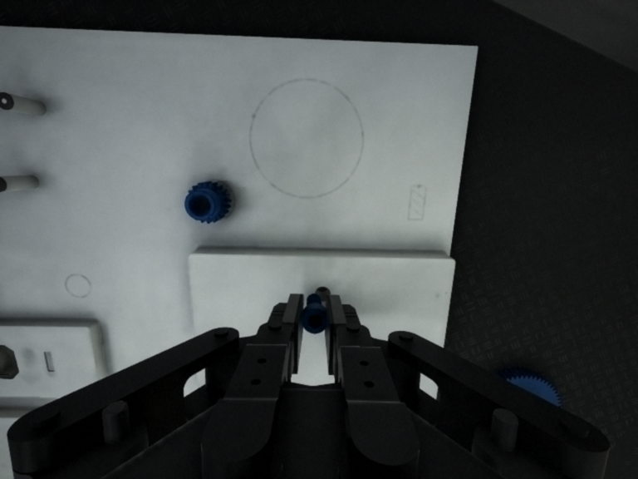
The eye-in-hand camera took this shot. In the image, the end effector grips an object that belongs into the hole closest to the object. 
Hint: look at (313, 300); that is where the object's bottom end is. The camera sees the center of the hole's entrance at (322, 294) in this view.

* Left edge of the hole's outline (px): (314, 294)
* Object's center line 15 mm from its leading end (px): (314, 310)
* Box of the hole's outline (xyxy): [314, 286, 330, 301]
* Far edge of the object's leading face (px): (314, 307)
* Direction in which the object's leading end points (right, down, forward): [-0.04, -0.15, 0.99]
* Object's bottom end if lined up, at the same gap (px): (322, 295)
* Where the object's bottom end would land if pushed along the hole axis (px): (313, 298)

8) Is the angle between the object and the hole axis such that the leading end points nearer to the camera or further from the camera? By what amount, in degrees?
5° further

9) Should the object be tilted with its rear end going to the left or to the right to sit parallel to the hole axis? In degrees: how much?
1° left

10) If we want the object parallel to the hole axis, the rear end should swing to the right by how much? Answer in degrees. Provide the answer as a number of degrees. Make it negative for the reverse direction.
-1

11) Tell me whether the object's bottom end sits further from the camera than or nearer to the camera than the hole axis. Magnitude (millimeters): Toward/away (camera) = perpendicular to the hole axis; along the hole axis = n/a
2.3 mm further

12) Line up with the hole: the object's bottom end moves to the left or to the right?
Right
